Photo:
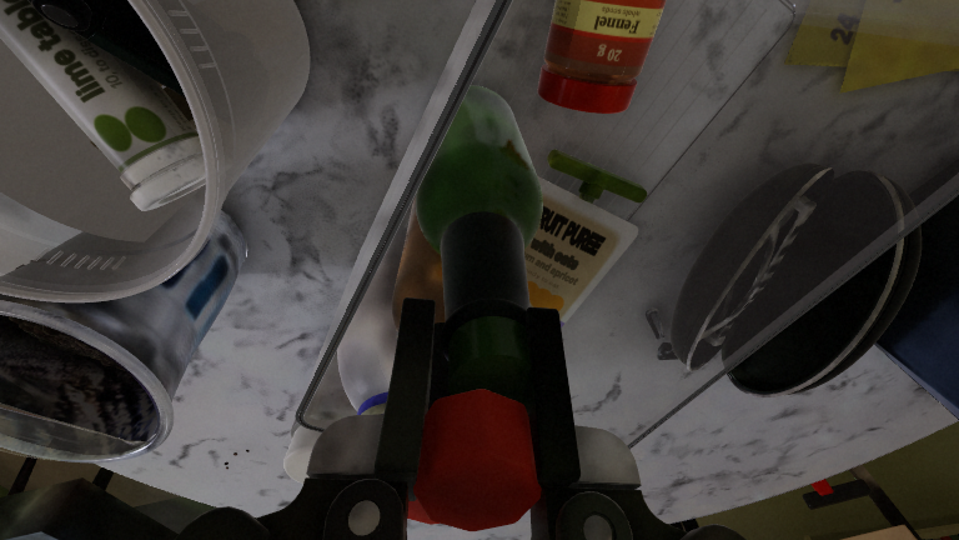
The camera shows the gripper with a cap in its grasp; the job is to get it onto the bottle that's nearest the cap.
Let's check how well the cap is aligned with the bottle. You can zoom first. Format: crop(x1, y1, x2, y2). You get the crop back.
crop(360, 280, 620, 540)
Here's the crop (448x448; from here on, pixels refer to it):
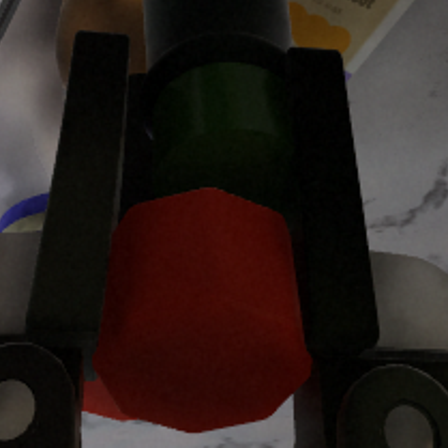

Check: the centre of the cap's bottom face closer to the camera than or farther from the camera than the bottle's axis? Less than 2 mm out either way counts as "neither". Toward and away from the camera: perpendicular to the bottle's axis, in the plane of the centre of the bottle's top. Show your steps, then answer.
Leading end at [199, 259], bottle at [231, 184]
Gap along the axis ≈ 7.1 mm
Pushed straight on, it lands at [197, 211]
Its miss has a component of 24.8 px farther from the camera
Scale that way ≈ 5.0 px/mm
Offset = 24.8 / 5.0 = 5.0 mm
So: farther

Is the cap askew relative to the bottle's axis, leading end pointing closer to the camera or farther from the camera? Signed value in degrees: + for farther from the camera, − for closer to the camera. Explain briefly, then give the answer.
If it were straight, the cap would be seen about 56° from end-on
It's seen about 50° from end-on
Its rear end leans 56 - 50 = 6° closer to the camera, so its leading end points farther from the camera
So: 6

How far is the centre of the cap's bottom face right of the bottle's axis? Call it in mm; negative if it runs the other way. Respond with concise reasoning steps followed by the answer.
Leading end at [199, 259], bottle at [231, 184]
Gap along the axis ≈ 7.1 mm
Pushed straight on, it lands at [197, 211]
Its miss has a component of 35.3 px left
Scale that way ≈ 7.75 px/mm
Offset = 35.3 / 7.75 = 4.6 mm
So: -4.6
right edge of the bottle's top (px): [310, 179]
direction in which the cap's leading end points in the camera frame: [-0.03, -0.48, 0.87]
